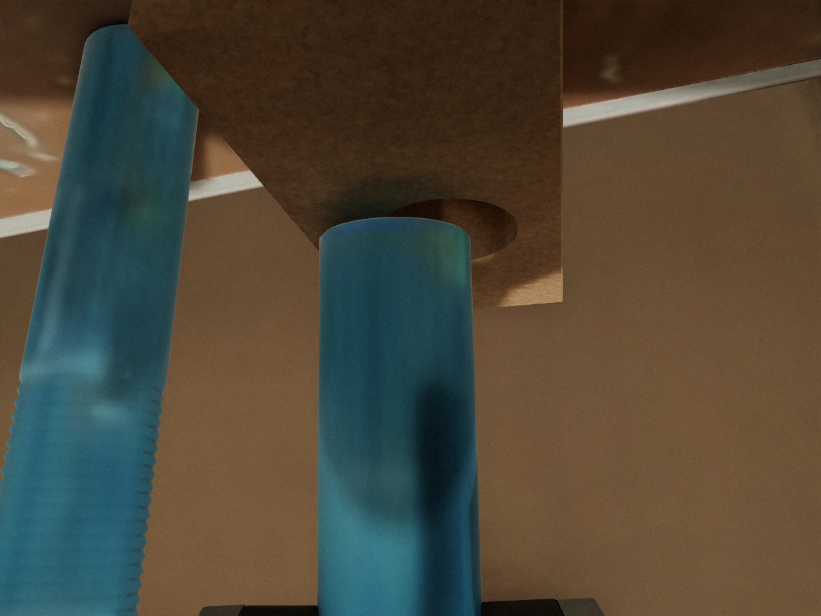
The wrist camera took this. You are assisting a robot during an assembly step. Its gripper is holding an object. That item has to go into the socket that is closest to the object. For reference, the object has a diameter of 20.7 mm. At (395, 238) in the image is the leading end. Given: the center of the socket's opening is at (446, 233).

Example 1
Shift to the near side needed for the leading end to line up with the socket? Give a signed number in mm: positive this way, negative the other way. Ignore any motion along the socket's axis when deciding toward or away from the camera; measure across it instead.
-6.8
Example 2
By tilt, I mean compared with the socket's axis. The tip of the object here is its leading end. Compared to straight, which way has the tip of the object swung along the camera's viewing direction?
Toward the camera
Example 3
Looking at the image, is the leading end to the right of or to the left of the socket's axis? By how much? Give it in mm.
7.4 mm left
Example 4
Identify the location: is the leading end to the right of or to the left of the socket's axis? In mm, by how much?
7.4 mm left
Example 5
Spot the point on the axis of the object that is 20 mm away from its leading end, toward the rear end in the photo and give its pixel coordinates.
(397, 383)
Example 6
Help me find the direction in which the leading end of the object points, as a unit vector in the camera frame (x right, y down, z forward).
[-0.02, -0.99, 0.16]
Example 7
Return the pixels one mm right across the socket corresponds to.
6.7
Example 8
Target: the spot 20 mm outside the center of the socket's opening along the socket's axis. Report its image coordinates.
(450, 363)
